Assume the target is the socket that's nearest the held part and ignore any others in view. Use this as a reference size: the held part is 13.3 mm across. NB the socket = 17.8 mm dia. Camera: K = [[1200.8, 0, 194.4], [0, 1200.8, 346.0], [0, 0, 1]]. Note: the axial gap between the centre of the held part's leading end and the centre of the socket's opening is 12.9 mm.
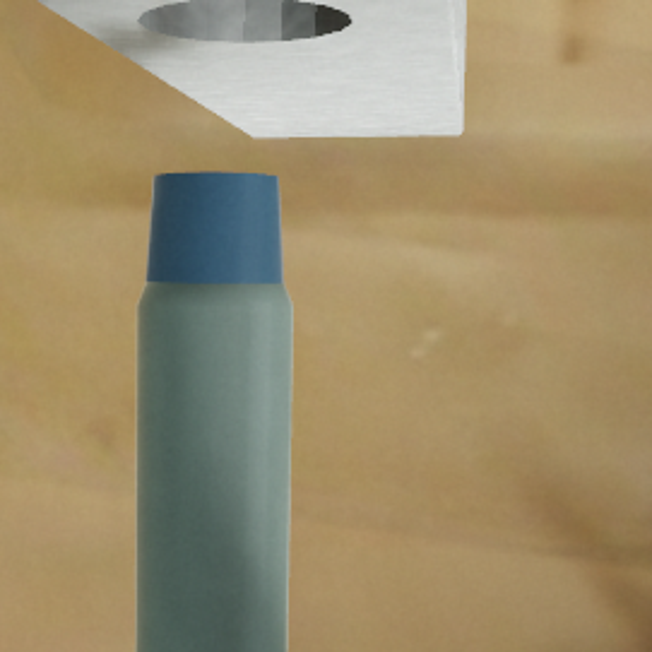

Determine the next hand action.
Move the held part 2.3 mm right. Then slide it straight in.
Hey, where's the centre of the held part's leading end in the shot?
[215, 176]
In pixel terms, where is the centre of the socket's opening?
[244, 22]
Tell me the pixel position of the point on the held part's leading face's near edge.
[215, 171]
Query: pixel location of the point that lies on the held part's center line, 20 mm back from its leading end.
[213, 409]
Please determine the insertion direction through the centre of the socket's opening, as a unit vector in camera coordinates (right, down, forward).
[0.01, -1.00, -0.06]
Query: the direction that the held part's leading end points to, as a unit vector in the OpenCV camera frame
[0.01, -1.00, -0.07]
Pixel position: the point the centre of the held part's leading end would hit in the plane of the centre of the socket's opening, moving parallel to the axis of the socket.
[217, 23]
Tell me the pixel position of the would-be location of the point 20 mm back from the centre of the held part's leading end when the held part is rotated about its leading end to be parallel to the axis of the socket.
[212, 409]
